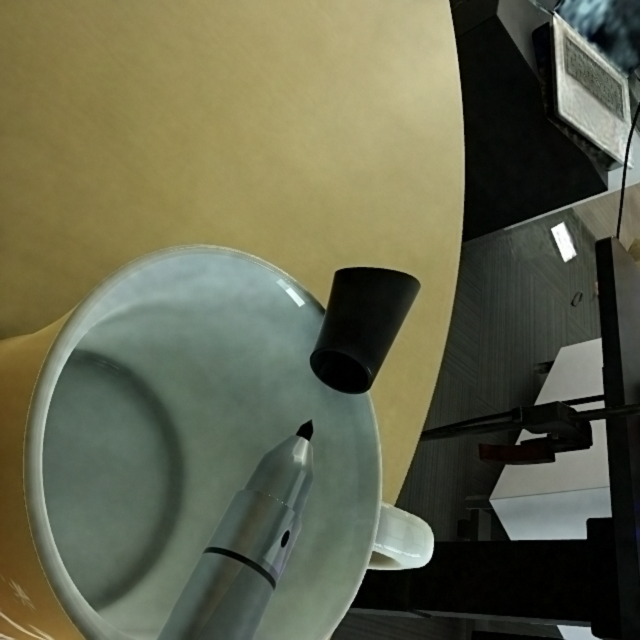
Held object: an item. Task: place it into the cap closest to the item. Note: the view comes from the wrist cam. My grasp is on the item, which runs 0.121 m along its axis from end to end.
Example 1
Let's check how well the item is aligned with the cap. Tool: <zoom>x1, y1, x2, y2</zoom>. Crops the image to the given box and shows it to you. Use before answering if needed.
<zoom>220, 320, 440, 540</zoom>
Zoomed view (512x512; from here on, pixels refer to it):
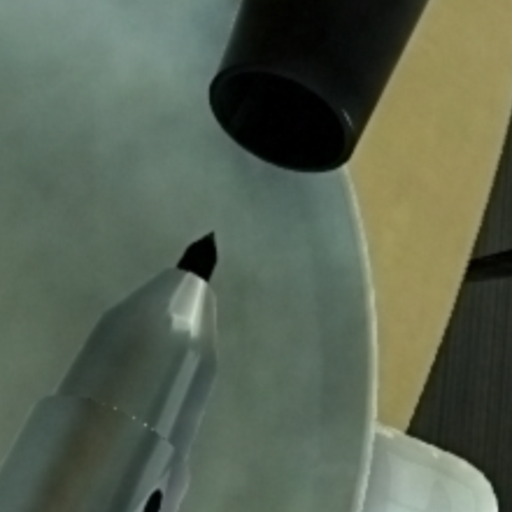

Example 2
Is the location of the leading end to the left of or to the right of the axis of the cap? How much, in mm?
0.8 mm left

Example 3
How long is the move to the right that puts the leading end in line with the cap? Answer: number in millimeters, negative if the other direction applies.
0.8

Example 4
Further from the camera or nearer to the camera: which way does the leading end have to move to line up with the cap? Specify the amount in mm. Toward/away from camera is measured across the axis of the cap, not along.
1.6 mm nearer

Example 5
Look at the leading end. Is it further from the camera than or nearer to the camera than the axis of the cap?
Further

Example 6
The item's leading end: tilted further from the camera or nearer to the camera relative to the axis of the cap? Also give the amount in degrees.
0°

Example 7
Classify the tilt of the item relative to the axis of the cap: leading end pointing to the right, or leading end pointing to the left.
Left

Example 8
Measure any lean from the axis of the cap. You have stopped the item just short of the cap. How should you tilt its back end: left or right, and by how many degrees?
Left, 2°
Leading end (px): [214, 230]
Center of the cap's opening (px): [280, 120]
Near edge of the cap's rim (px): [300, 82]
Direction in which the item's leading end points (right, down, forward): [0.37, -0.67, 0.64]
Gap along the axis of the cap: 14.2 mm
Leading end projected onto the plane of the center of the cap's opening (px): [269, 125]
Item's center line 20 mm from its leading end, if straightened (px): [123, 403]
